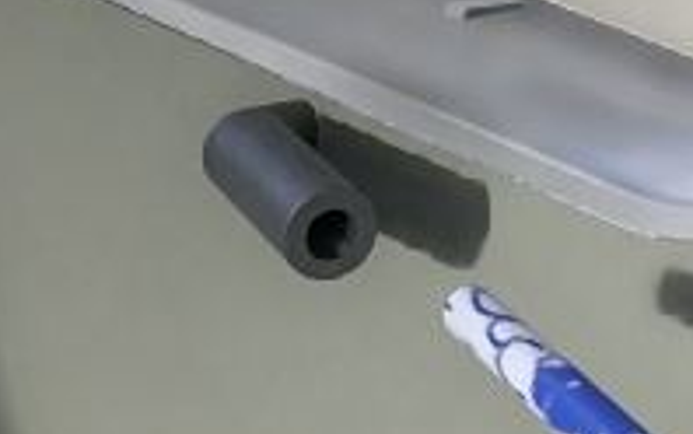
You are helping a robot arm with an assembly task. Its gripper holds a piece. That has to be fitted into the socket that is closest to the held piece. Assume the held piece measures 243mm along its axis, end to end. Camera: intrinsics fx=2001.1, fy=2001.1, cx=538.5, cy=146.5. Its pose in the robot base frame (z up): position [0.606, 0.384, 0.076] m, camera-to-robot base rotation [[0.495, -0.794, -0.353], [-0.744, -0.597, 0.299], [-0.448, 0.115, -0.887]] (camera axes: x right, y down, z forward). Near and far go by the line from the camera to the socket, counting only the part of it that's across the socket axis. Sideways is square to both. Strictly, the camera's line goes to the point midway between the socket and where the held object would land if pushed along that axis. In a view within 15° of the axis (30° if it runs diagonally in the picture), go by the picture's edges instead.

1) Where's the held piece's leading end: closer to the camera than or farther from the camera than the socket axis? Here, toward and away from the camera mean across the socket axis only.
Farther
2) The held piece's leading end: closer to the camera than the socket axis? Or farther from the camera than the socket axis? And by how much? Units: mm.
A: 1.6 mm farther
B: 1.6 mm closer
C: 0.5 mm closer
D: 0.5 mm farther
A
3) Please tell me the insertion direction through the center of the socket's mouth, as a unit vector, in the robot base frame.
[-0.25, 0.79, -0.56]
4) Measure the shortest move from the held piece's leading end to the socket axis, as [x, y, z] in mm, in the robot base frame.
[-4.1, 1.3, 3.7]
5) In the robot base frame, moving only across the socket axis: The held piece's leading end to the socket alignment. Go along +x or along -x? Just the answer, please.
-x
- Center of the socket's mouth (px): [331, 235]
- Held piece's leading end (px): [465, 307]
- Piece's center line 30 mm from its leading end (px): [580, 413]
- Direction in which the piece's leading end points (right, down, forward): [-0.47, -0.34, 0.81]
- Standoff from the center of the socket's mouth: 32.3 mm
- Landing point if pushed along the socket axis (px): [365, 214]
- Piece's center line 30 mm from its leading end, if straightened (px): [579, 412]
